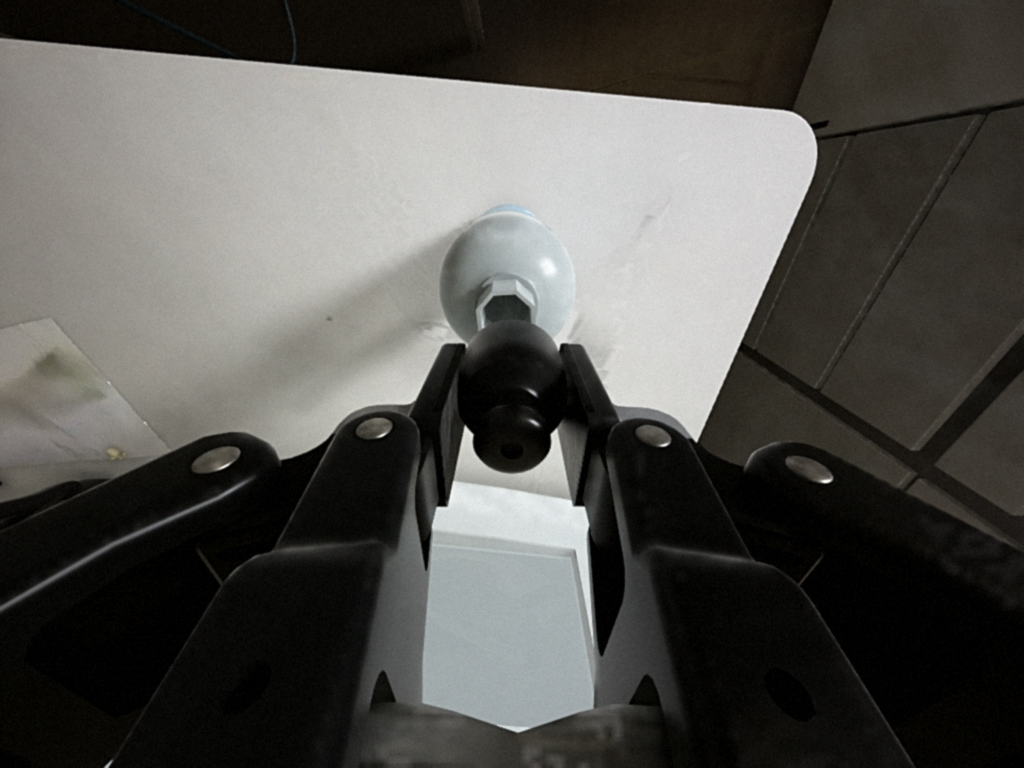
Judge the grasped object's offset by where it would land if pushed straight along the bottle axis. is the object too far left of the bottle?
no

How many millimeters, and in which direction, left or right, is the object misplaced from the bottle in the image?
1.9 mm, right

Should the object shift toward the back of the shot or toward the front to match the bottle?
Toward the front
